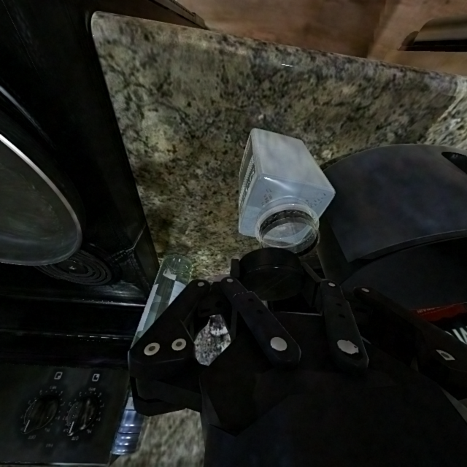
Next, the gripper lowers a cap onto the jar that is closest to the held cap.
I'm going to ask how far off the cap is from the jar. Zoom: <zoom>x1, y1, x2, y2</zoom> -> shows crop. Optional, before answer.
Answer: <zoom>210, 160, 350, 300</zoom>
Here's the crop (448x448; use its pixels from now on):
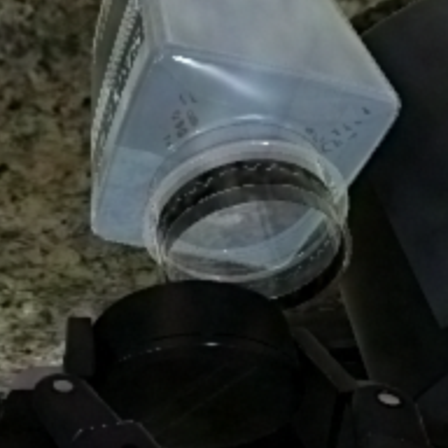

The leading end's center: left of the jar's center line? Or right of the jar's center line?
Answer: Left

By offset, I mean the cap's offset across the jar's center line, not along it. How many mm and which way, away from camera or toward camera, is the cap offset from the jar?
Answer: 17.6 mm away from the camera.

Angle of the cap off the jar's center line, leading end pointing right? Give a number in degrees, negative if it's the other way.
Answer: +0.4

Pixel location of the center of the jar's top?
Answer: [252, 265]

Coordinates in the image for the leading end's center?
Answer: [186, 342]

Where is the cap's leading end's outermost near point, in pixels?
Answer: [170, 280]

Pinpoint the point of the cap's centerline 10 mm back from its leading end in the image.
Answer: [190, 373]

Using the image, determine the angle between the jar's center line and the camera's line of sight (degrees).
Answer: 50.1

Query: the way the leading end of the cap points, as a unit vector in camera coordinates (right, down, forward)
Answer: [0.03, -0.71, 0.70]

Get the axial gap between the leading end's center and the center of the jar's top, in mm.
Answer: 8.7

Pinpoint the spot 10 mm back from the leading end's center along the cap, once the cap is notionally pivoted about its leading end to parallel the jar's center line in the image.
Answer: [190, 373]

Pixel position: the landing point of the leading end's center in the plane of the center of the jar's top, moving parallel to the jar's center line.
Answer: [183, 316]
